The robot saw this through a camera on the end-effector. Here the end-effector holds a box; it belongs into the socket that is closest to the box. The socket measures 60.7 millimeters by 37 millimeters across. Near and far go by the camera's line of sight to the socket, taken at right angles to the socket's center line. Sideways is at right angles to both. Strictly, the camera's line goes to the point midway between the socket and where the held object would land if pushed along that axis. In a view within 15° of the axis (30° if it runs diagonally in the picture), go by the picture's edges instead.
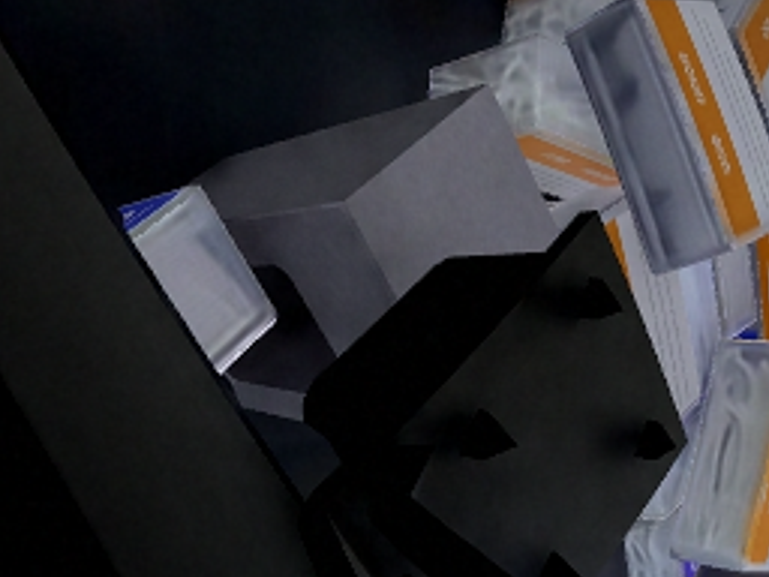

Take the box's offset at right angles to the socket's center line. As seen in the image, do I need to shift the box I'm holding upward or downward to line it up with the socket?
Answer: downward
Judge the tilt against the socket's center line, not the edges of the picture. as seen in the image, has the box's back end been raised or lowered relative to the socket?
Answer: it's been lowered.
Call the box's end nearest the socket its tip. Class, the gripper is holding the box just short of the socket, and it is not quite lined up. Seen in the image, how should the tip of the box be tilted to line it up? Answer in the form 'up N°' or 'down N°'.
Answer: down 3°
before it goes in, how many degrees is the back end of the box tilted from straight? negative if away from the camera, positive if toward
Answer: +5°
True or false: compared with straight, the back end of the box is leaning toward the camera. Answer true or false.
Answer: true
